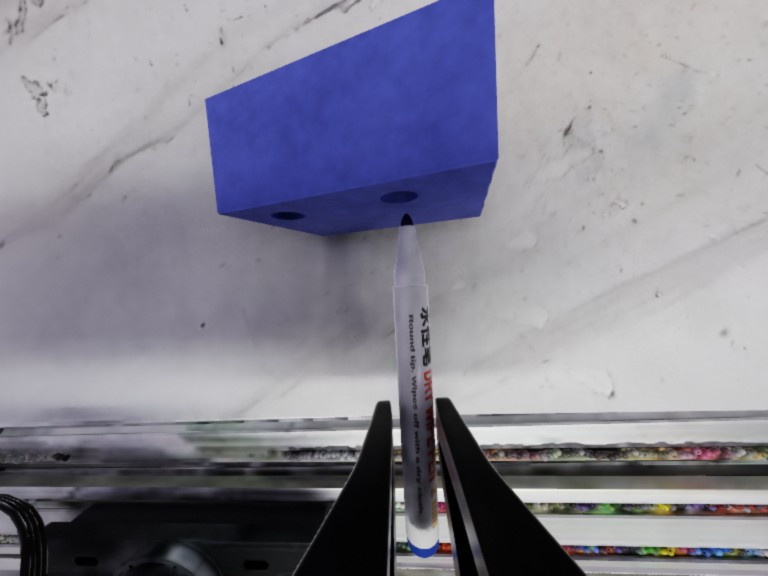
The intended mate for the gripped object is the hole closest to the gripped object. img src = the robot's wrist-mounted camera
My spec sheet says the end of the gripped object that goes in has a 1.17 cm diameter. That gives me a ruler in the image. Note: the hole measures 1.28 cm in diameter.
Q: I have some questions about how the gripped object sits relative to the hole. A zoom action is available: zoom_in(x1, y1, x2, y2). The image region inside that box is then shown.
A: zoom_in(290, 170, 450, 330)
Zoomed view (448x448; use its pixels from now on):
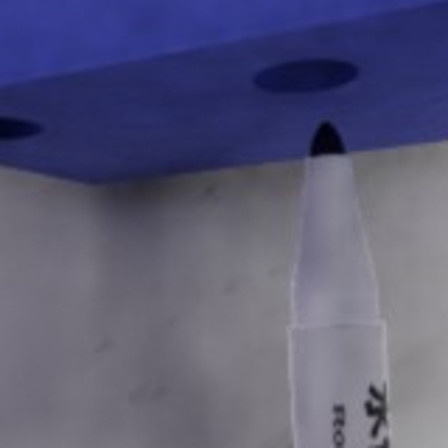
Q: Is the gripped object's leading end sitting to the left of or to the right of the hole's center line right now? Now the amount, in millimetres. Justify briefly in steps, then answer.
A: Leading end at (325, 121), hole at (305, 77)
Gap along the axis ≈ 3.2 mm
Pushed straight in, it lands at (324, 96)
Its miss has a component of 17.7 px right
Scale that way ≈ 8.0 px/mm
Offset = 17.7 / 8.0 = 2.2 mm
Answer: Right, 2.2 mm
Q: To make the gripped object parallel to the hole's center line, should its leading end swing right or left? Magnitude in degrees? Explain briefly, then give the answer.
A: Leading end at (325, 121)
30 mm back along its center line: (337, 346)
If it were straight, that would be at (338, 346)
The difference has a component of 1.2 px left
At about 7.45 px/mm, that's 1.2 / 7.45 = 0.2 mm
Its tail end leans asin(0.2 / 30) = 0° that way
Answer: 0°
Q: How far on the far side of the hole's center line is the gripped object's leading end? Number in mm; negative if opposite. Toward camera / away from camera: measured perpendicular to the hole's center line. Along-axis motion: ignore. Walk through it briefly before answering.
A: Leading end at (325, 121), hole at (305, 77)
Gap along the axis ≈ 3.2 mm
Pushed straight in, it lands at (324, 96)
Its miss has a component of 20.5 px to the far side
Scale that way ≈ 2.28 px/mm
Offset = 20.5 / 2.28 = 9.0 mm
Answer: +9.0
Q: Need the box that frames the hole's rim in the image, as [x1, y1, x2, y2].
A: [251, 59, 359, 93]
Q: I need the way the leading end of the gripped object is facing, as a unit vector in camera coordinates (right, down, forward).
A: [-0.06, -1.00, -0.04]
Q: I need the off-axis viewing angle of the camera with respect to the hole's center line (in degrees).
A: 74°
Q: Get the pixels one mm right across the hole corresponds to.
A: 8.4
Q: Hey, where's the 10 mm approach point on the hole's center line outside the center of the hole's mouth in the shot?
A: (310, 162)
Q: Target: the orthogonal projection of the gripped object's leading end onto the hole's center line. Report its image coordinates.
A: (306, 104)
